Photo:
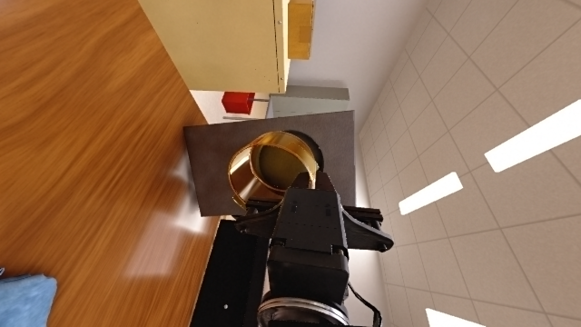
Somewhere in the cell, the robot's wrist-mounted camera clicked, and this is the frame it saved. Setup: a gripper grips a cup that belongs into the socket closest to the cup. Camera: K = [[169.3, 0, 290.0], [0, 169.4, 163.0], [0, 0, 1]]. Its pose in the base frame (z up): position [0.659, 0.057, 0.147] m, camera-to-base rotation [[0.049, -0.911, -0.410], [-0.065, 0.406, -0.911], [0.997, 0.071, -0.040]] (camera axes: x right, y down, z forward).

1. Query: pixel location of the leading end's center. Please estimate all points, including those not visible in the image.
[281, 164]
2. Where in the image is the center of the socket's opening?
[289, 164]
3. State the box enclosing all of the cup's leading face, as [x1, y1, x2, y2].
[249, 131, 315, 191]
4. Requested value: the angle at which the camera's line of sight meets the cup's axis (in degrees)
34°
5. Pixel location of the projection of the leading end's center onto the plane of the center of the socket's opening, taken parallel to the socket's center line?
[283, 160]
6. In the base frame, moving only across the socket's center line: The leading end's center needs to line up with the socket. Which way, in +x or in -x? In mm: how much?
-x, 4.6 mm
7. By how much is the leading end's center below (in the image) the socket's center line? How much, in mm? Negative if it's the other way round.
-5.2
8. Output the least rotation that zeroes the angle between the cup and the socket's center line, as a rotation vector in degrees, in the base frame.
[9, -2, -19]
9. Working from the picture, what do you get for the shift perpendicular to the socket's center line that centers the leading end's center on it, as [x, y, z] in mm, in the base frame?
[-4.6, 1.1, 8.4]
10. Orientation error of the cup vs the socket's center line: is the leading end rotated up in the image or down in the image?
up
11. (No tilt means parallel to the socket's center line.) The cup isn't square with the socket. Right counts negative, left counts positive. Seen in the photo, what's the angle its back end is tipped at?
10°
